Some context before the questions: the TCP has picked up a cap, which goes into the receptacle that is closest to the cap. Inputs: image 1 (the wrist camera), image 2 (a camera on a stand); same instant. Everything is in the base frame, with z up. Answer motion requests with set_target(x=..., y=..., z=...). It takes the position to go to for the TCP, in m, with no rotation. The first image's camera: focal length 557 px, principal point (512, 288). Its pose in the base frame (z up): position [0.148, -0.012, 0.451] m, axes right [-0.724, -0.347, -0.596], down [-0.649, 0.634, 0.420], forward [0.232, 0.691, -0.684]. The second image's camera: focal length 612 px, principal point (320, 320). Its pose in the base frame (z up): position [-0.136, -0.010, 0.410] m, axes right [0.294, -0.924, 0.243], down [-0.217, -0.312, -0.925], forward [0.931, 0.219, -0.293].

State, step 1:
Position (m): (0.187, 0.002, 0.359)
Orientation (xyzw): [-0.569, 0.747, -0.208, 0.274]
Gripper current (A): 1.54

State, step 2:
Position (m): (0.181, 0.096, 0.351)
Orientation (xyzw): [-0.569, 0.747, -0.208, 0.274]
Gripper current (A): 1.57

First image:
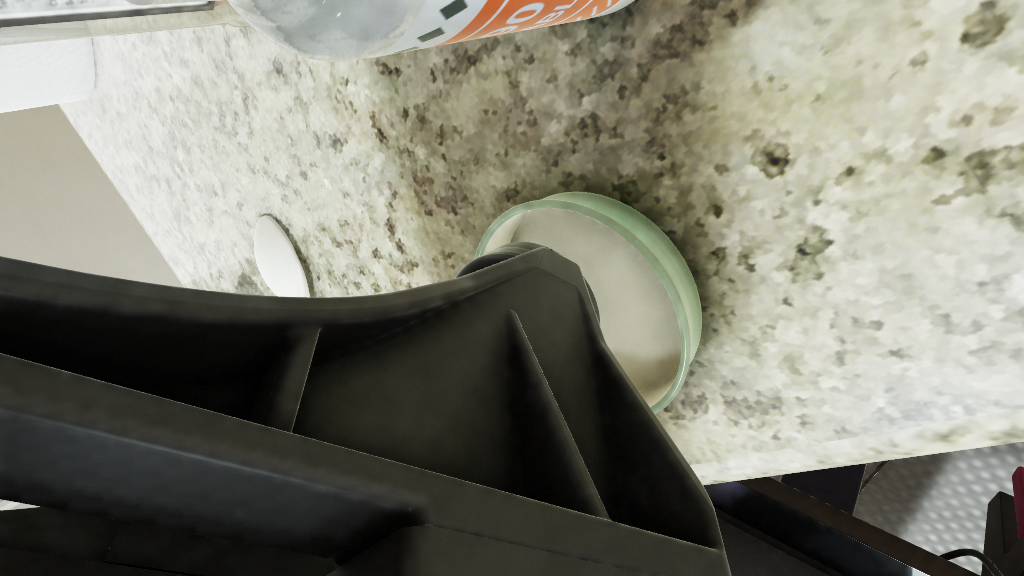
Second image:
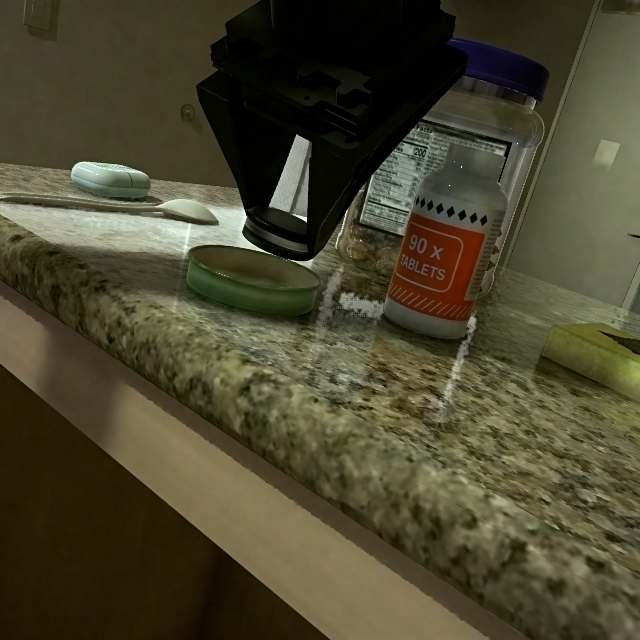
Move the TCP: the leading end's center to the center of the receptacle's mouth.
set_target(x=0.174, y=0.102, z=0.339)

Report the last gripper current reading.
1.57 A

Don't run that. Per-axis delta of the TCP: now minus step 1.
(-0.006, 0.094, -0.008)
